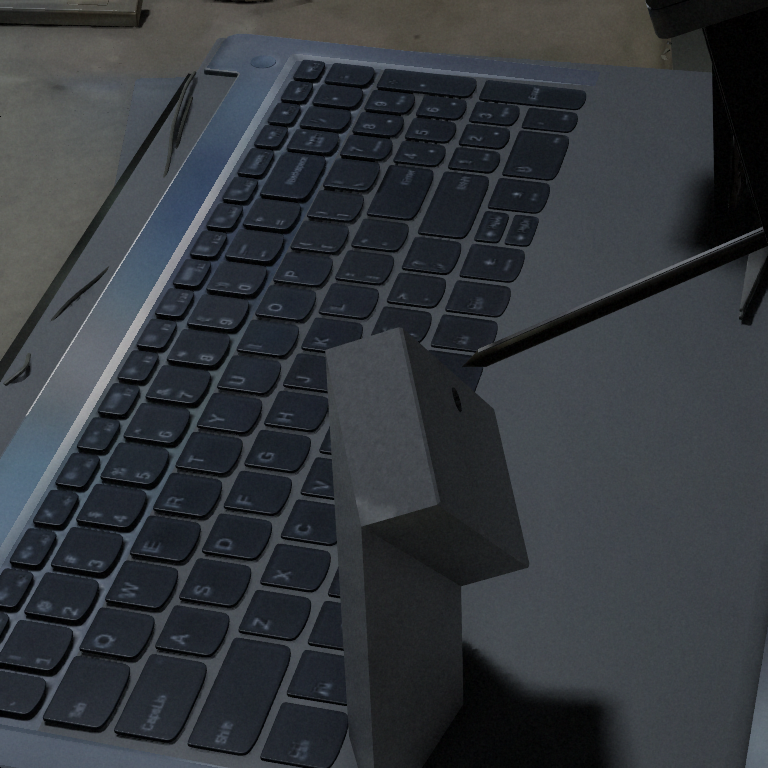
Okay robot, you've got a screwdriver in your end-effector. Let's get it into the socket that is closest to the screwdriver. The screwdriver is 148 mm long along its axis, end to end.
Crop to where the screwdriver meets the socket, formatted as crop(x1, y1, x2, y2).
crop(430, 240, 650, 460)
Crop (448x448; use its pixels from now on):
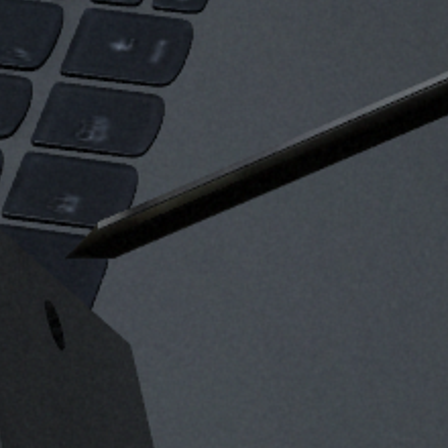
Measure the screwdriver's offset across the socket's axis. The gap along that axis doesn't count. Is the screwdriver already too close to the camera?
Yes
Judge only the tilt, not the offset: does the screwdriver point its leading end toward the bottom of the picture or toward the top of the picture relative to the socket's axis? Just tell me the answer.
Down
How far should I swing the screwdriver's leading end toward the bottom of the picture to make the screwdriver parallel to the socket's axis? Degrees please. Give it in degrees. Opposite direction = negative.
-6
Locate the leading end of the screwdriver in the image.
(64, 258)
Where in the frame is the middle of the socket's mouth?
(54, 323)
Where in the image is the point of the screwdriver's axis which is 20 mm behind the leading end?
(234, 186)
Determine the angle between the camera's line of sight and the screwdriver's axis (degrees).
79
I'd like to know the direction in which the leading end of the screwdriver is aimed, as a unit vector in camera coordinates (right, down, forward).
[-0.90, 0.38, 0.22]
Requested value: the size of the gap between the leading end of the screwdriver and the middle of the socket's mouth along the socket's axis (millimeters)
4.1
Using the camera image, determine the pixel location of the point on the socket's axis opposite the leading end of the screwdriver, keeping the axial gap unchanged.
(89, 312)
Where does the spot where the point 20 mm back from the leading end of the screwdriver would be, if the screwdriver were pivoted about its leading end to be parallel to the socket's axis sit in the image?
(240, 205)
